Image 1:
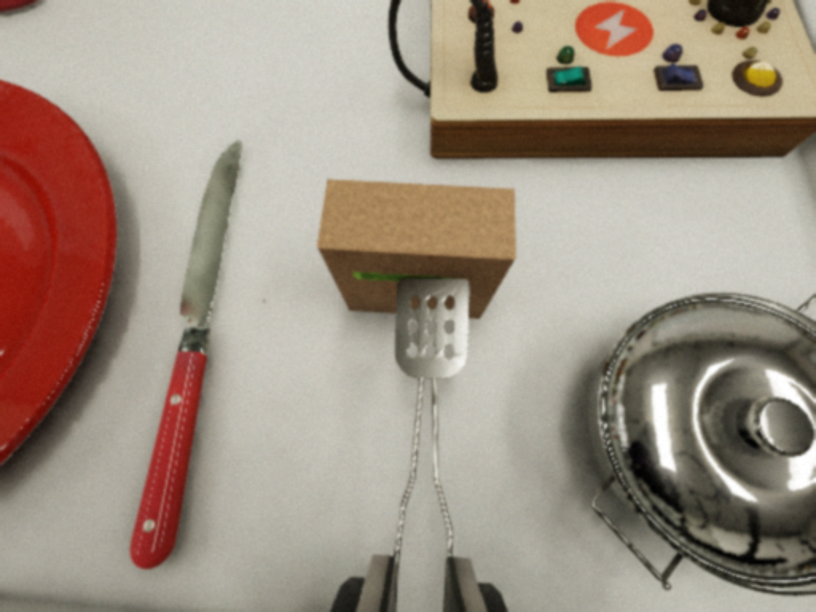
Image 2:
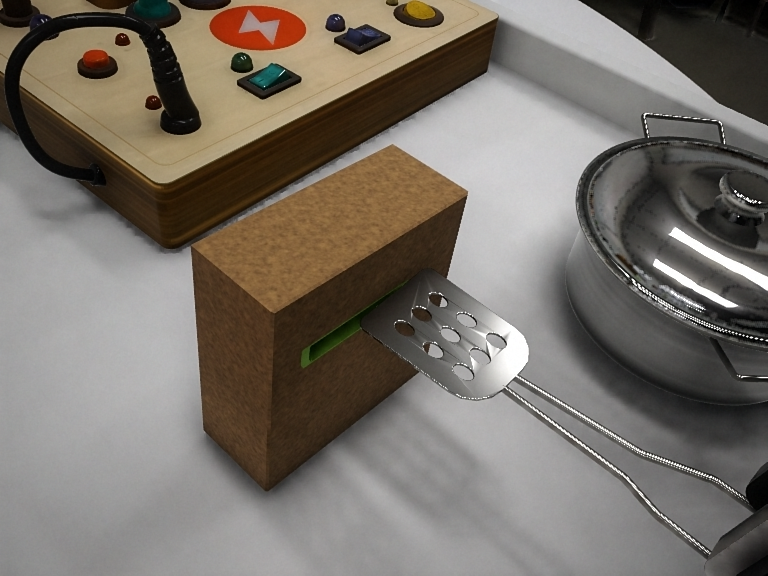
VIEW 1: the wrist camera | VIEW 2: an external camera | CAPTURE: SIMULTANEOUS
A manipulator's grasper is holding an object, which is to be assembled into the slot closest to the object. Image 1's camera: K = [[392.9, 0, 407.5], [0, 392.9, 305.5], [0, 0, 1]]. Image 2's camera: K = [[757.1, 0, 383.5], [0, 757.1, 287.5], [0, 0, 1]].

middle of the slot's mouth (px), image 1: [401, 278]
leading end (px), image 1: [433, 278]
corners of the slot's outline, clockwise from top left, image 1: [359, 272], [444, 277], [443, 283], [361, 278]
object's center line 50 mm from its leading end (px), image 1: [427, 417]
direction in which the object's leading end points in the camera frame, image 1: [0.06, -0.94, 0.32]
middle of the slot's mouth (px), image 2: [357, 322]
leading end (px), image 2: [392, 293]
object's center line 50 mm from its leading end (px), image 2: [559, 413]
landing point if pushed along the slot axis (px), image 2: [391, 292]
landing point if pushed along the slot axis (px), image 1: [433, 277]
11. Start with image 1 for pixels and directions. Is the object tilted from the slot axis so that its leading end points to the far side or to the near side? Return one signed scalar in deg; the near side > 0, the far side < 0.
-1
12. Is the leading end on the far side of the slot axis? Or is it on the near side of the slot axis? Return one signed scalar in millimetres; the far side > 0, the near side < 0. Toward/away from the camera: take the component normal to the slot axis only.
-2.8
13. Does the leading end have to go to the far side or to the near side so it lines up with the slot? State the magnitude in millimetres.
far side, 2.8 mm
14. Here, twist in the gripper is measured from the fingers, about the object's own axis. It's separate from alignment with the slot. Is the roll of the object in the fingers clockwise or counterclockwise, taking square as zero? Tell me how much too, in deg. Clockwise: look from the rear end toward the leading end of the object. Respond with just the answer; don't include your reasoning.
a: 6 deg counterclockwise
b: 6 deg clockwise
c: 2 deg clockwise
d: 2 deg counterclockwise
a
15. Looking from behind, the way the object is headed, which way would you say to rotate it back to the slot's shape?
Clockwise.
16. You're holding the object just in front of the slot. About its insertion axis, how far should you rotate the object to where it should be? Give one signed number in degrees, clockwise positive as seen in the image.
+7°
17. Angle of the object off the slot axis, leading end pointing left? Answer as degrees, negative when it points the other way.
0
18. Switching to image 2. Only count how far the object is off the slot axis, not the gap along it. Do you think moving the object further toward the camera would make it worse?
No
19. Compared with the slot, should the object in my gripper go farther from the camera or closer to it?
It should go closer to the camera.
